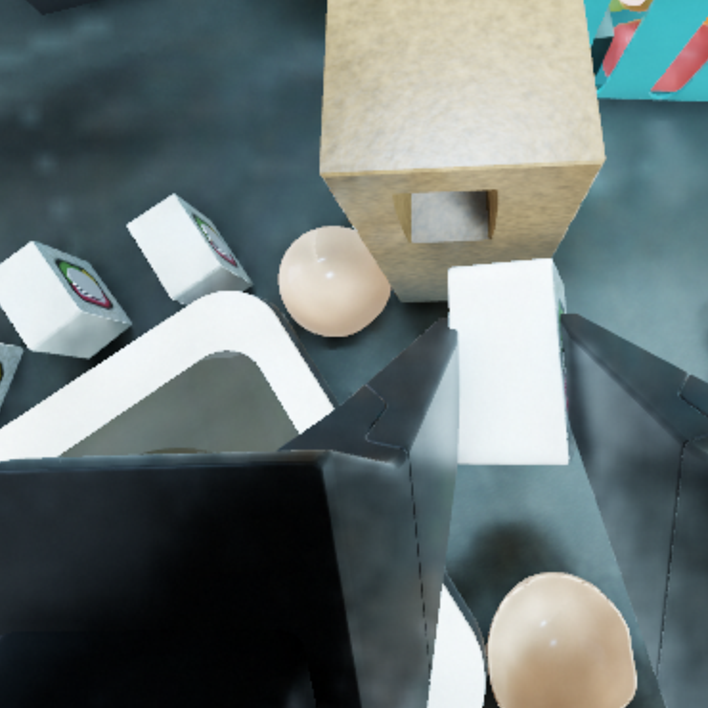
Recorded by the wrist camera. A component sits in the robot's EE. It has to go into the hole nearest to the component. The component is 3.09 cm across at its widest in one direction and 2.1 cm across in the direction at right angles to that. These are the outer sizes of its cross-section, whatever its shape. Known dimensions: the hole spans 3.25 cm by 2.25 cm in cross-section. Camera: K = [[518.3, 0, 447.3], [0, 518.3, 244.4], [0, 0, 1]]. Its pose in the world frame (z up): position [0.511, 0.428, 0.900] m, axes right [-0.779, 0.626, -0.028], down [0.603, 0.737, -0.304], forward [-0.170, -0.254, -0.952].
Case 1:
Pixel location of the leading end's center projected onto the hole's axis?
[450, 281]
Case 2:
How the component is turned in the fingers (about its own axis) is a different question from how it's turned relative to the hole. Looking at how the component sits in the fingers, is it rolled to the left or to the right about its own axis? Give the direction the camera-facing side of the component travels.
left
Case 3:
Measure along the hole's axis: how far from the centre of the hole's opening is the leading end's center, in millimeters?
14.8 mm
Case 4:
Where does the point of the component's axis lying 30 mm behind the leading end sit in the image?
[521, 421]
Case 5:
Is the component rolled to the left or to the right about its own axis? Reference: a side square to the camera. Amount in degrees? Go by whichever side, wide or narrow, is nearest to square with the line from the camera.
left, 9°
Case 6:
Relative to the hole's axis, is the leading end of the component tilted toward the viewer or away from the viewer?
toward
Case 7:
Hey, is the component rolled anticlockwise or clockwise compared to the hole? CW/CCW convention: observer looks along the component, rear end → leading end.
anticlockwise
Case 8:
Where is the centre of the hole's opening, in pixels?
[448, 219]
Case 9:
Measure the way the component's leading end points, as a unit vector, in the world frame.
[-0.60, -0.80, 0.05]
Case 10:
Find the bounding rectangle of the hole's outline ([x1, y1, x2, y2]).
[389, 189, 500, 243]
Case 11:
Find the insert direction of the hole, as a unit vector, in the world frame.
[-0.60, -0.80, 0.00]
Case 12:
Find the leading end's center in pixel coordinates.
[511, 276]
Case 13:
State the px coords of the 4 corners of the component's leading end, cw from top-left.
[447, 266], [551, 255], [563, 284], [482, 290]
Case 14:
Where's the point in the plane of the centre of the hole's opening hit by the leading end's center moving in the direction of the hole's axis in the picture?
[506, 212]
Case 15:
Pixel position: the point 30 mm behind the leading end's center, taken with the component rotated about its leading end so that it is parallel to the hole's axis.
[521, 421]
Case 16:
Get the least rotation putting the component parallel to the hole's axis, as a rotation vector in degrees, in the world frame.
[2, -2, 0]
